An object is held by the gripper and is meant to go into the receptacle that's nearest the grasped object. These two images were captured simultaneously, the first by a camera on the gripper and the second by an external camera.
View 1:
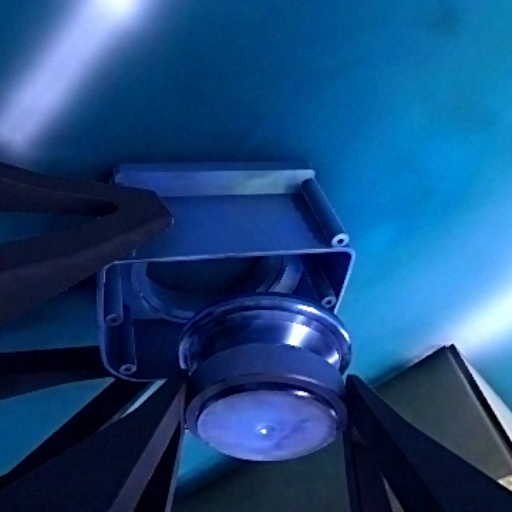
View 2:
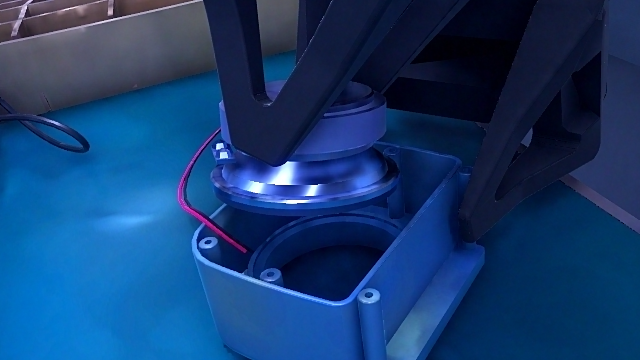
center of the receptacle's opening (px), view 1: (224, 321)
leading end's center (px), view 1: (263, 348)
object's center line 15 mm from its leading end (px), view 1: (265, 392)
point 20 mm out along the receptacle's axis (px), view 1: (238, 373)
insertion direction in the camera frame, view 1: [-0.21, -0.62, 0.76]
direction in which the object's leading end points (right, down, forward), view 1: [0.02, -0.64, 0.77]
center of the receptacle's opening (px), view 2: (324, 201)
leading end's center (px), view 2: (305, 181)
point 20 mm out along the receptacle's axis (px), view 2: (316, 144)
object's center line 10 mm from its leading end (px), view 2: (304, 147)
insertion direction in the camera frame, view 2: [0.12, 0.85, 0.51]
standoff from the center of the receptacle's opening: 0.0129 m
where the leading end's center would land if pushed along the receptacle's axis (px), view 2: (311, 219)
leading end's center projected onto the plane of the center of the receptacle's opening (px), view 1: (253, 316)
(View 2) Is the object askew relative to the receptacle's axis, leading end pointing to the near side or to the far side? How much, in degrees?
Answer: 12° to the near side
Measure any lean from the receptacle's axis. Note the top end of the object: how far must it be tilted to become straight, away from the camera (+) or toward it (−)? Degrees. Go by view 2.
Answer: -12°
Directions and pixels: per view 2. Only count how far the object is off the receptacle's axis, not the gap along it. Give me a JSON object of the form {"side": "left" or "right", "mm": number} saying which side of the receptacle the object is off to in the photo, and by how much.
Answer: {"side": "left", "mm": 4.8}
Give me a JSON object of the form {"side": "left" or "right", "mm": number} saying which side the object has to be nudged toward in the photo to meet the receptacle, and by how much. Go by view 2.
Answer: {"side": "right", "mm": 4.8}
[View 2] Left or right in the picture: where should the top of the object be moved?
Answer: Left
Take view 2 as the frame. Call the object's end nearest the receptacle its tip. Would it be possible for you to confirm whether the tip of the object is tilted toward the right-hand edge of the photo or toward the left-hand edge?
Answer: It is tilted toward the left-hand edge.
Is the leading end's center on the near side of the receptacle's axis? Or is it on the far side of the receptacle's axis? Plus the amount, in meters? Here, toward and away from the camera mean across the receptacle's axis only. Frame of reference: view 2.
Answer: 0.0083 m to the near side
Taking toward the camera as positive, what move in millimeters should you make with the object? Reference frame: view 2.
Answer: -8.3 mm
